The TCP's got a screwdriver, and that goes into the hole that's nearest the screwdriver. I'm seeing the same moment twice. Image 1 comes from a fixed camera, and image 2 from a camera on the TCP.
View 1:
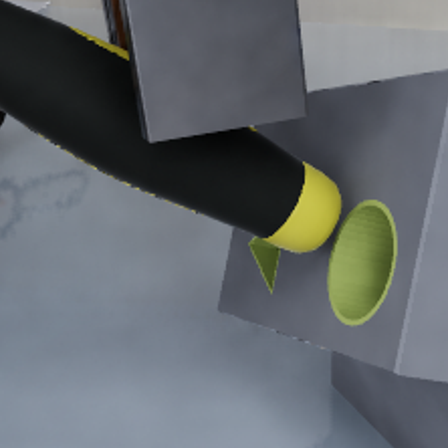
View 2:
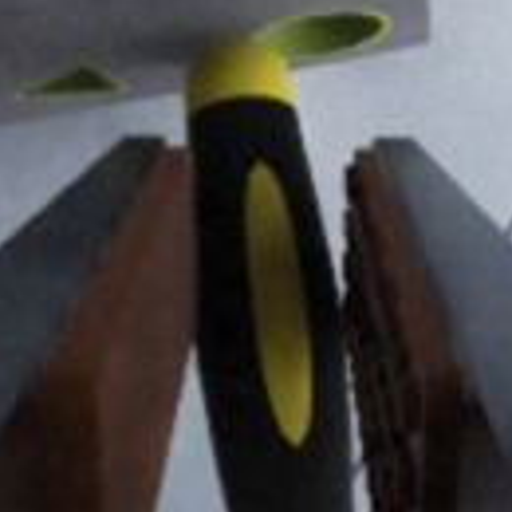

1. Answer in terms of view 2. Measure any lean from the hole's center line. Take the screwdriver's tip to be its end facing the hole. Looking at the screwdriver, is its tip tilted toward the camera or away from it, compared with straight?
away

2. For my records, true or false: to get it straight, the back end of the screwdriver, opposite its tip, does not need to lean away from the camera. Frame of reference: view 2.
False

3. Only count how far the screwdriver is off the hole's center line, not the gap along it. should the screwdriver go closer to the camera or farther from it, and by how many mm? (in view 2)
farther from the camera, 3.8 mm

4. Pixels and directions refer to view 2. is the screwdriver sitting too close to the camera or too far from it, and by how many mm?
too close to the camera, 3.8 mm

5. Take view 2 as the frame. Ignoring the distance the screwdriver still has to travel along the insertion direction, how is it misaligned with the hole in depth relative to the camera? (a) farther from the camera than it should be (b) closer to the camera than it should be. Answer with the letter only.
b

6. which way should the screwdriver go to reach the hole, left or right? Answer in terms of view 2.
right

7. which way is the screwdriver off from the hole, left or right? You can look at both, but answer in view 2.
left

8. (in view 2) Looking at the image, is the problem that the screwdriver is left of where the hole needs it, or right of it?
It's left of it.
